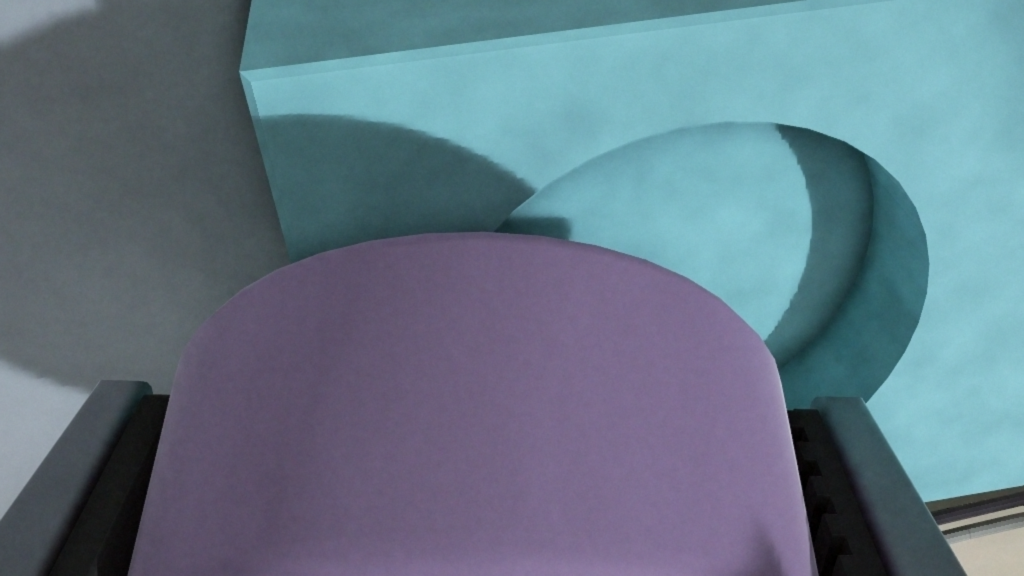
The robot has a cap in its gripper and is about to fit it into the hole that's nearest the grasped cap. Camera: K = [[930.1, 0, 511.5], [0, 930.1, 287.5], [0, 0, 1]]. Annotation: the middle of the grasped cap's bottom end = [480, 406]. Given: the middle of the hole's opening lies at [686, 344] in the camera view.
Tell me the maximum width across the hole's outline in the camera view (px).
509

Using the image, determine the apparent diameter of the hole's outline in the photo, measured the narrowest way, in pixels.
357

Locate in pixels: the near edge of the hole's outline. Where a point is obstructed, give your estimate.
[641, 137]

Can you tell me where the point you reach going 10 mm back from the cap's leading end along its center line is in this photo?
[479, 504]

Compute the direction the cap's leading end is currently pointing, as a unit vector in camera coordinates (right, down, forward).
[0.00, -0.82, 0.58]

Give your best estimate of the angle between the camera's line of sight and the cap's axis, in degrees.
62.1

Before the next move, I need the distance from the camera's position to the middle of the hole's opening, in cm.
10.8 cm

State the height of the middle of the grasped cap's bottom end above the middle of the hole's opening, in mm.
12

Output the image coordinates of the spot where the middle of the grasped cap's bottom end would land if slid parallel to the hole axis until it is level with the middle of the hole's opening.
[466, 324]

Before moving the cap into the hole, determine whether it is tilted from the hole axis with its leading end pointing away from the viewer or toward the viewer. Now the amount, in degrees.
13.8° toward

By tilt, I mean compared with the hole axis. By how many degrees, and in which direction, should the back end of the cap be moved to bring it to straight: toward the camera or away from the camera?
13.8°, toward the camera

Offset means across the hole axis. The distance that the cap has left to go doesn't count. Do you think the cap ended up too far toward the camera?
Yes

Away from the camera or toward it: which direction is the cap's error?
Toward the camera.
